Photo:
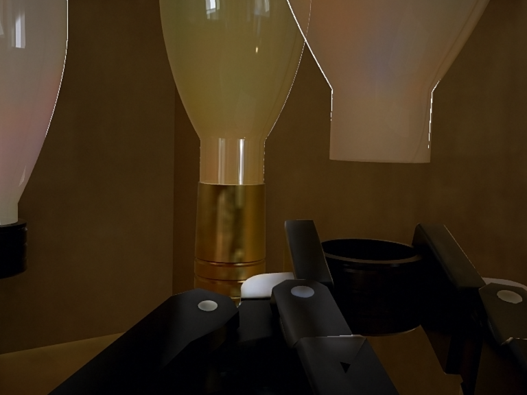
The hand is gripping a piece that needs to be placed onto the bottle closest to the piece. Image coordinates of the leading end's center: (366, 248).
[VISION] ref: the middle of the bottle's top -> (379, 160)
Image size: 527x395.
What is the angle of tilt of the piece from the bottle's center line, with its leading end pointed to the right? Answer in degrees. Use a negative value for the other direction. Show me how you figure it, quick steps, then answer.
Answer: Leading end at (366, 248)
10 mm back along its center line: (364, 286)
If it were straight, that would be at (365, 287)
The difference has a component of 0.5 px to the left
At about 3.95 px/mm, that's 0.5 / 3.95 = 0.1 mm
Its rear end leans asin(0.1 / 10) = 1° that way, so its leading end points to the right
So: 1

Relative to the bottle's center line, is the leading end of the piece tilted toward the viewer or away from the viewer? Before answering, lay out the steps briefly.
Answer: Leading end at (366, 248)
10 mm back along its center line: (364, 286)
If it were straight, that would be at (365, 287)
The difference has a component of 0.3 px away from the viewer
At about 0.89 px/mm, that's 0.3 / 0.89 = 0.3 mm
Its rear end leans asin(0.3 / 10) = 2° that way, so its leading end points toward the viewer
So: toward
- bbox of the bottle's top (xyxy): [330, 158, 429, 162]
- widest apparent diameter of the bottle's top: 100 px
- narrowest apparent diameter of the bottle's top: 3 px
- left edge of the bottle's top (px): (328, 158)
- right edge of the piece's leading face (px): (426, 252)
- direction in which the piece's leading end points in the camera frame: [0.03, -0.99, -0.14]
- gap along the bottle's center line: 22.5 mm
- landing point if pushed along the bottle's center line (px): (370, 160)
